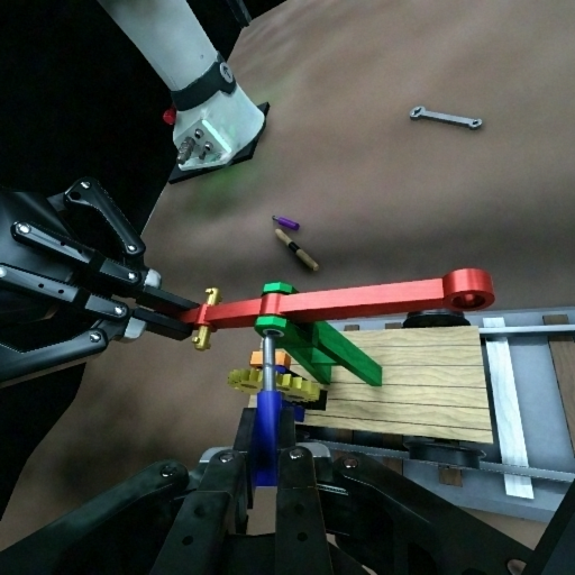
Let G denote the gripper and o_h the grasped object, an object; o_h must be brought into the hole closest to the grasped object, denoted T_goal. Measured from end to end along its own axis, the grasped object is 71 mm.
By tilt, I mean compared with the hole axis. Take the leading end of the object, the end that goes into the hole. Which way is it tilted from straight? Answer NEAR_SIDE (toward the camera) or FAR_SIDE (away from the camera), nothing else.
FAR_SIDE

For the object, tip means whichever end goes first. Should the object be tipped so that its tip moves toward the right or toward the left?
Its tip should move toward the right.

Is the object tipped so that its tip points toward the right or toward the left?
Its tip points toward the left.

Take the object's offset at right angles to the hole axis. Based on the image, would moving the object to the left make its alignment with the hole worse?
Yes
